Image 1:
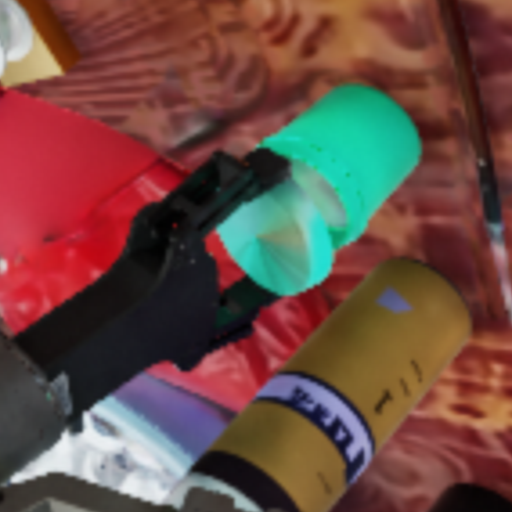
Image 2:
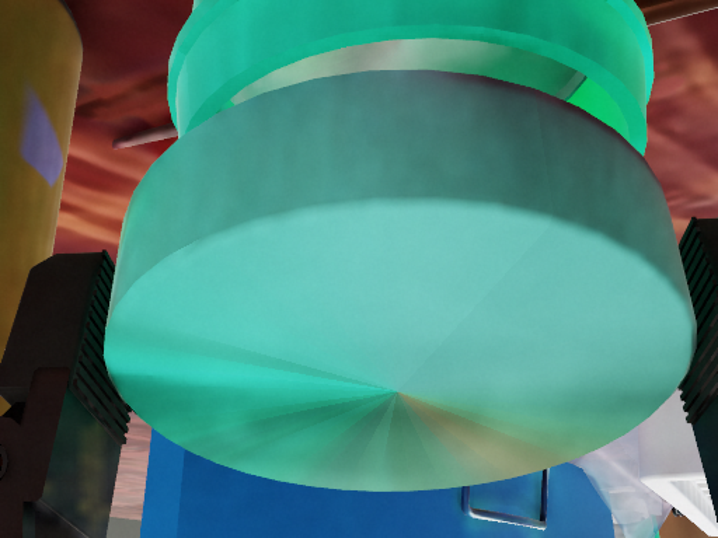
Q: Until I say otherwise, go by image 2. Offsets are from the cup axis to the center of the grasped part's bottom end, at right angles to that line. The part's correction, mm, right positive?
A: 2.6 mm

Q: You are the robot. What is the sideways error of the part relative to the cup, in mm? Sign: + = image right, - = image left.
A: -2.6 mm

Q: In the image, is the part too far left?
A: Yes

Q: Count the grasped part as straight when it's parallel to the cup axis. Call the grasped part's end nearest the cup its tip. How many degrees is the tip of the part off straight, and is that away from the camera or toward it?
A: 13.1°, away from the camera
